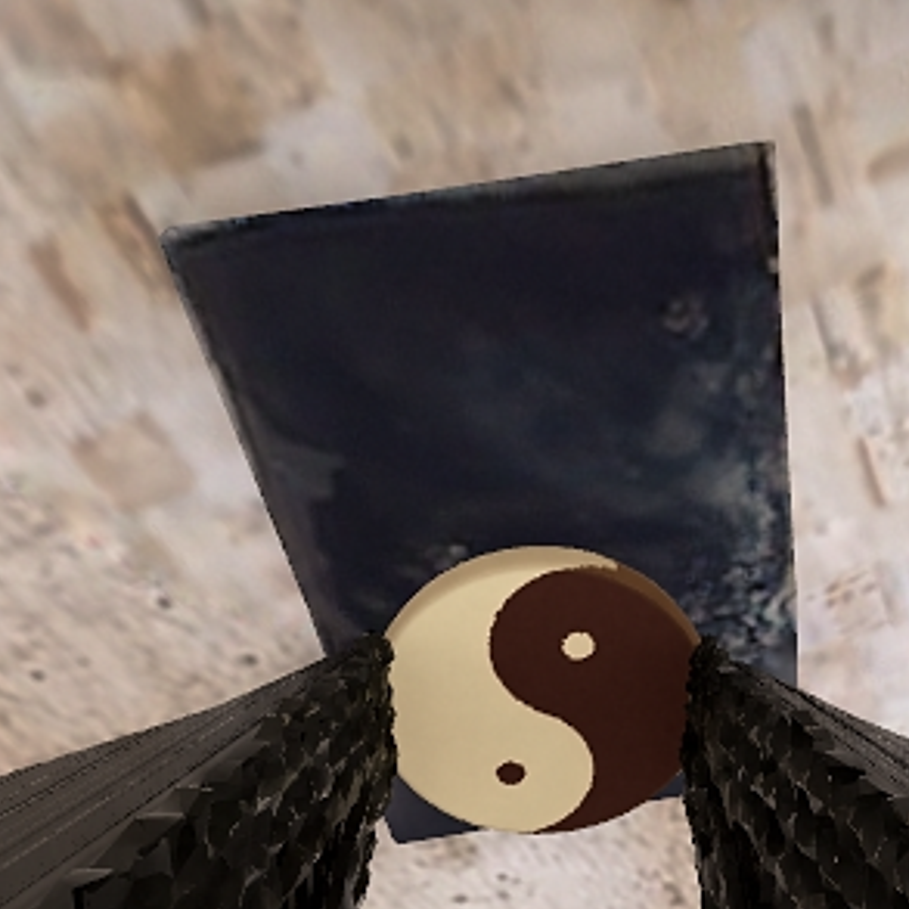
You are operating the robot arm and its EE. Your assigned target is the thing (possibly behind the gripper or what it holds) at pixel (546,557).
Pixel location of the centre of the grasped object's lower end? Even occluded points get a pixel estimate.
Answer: x=543, y=691
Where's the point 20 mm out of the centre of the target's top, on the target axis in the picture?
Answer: x=544, y=630
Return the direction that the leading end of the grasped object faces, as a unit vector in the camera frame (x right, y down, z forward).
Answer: [-0.08, -0.40, 0.91]
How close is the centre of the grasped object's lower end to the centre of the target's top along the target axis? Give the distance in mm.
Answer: 34 mm
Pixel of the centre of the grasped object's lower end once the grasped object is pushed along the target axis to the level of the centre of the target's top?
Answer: x=546, y=554
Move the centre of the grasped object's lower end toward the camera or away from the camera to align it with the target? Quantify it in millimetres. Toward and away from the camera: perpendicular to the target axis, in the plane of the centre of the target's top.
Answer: Away, 1 mm
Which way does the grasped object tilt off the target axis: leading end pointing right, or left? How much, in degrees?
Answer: Left, 1 degree
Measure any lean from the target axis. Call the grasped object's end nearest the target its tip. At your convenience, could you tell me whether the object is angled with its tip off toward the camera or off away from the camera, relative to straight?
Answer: Away
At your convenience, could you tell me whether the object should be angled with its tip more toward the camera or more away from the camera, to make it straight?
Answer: Toward
